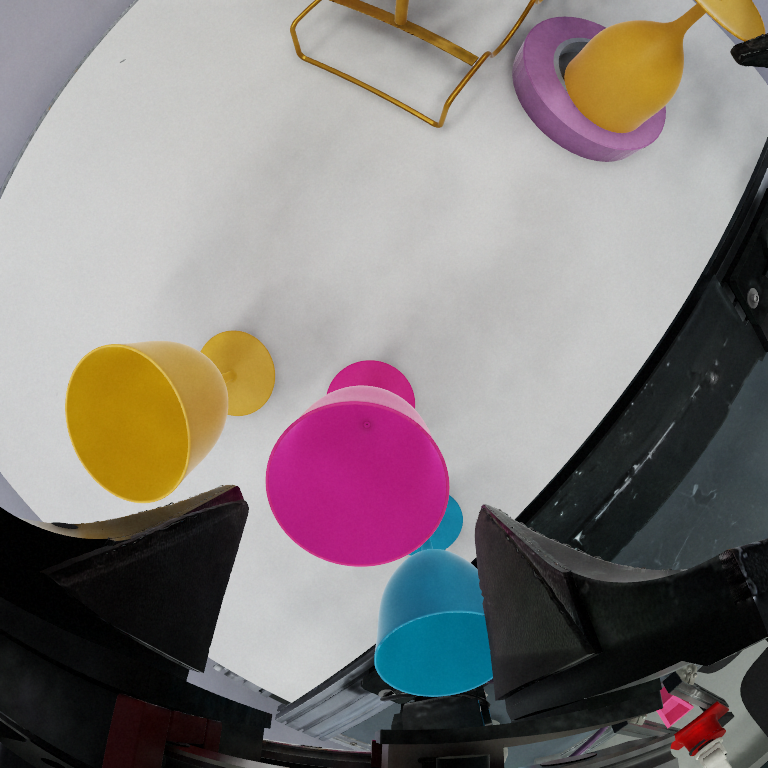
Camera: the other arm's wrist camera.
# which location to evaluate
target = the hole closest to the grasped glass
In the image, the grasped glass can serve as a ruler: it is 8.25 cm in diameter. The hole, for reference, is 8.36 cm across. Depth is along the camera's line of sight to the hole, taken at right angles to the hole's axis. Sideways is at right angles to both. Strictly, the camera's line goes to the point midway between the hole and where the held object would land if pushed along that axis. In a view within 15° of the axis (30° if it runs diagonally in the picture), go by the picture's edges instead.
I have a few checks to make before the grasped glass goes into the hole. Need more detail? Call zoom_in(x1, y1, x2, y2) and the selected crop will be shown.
zoom_in(520, 0, 750, 230)
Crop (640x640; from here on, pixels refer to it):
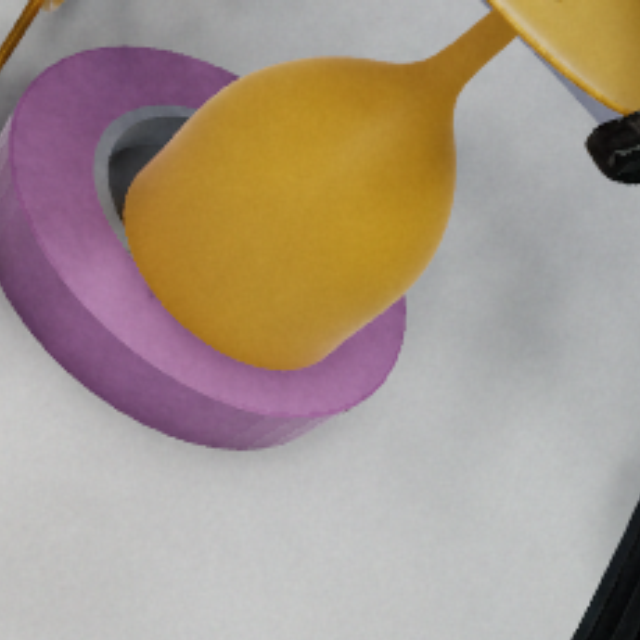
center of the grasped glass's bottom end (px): (239,257)
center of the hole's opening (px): (224,215)
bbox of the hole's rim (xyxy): [107, 116, 330, 324]
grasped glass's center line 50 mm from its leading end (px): (316,187)
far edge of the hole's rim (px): (279,165)
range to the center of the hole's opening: 41.2 cm
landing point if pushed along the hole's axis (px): (237,260)

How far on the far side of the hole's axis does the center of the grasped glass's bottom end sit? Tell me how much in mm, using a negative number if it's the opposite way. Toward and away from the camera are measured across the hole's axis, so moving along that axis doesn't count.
-12.3

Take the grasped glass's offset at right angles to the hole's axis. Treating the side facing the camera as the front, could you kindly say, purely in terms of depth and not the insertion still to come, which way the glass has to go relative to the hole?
Toward the back

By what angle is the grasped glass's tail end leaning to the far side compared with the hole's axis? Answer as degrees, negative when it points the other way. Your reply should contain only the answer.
-1

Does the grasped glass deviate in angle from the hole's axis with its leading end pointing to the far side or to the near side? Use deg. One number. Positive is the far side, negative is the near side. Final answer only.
1
